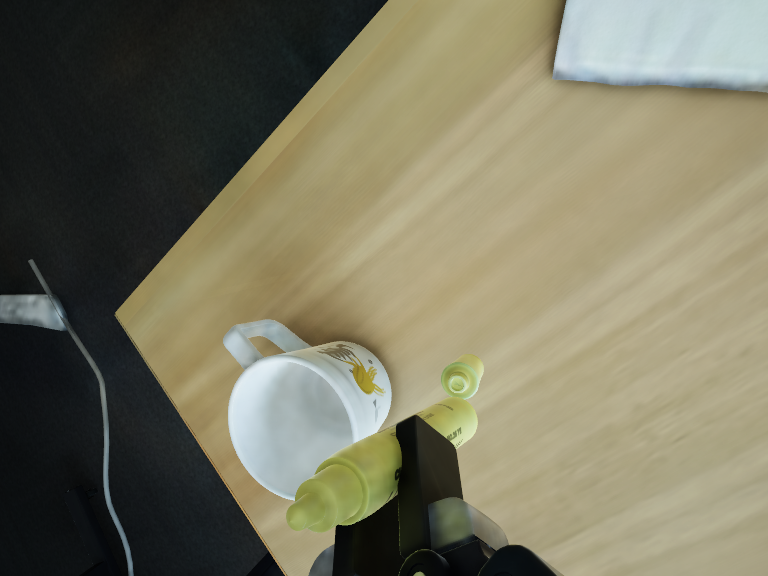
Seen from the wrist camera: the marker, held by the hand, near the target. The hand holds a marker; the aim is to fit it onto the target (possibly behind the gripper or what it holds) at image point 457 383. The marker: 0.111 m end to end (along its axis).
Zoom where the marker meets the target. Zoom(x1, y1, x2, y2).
zoom(410, 350, 520, 460)
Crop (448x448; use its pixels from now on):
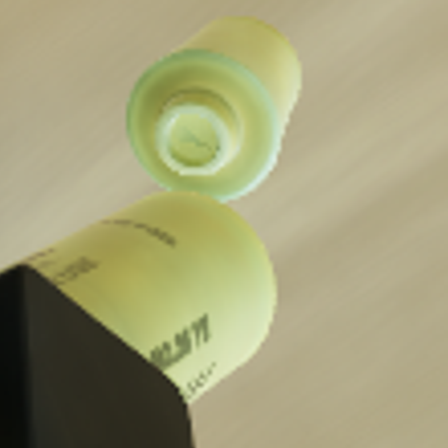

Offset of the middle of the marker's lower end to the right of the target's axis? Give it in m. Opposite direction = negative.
0.0072

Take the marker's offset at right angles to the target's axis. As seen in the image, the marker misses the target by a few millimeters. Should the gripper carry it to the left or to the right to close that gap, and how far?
To the left, 7.2 mm

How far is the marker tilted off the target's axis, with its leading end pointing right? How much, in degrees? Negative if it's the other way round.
5

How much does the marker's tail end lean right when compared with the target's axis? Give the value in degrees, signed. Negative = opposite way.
-5

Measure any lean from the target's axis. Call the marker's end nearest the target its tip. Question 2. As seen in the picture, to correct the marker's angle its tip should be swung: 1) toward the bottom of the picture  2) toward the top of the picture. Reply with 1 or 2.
2

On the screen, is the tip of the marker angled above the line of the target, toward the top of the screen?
No

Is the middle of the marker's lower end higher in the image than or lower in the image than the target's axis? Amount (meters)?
Lower, 0.0038 m

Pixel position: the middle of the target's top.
[194, 135]

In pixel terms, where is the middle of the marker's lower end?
[189, 280]

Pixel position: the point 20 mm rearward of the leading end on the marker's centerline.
[122, 321]

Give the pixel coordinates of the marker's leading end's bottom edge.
[183, 372]

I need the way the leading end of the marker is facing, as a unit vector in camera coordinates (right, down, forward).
[0.44, 0.06, 0.90]

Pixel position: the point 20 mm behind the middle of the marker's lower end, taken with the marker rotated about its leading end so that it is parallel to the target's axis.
[140, 360]

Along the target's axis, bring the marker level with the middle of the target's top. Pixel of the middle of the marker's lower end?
[255, 174]
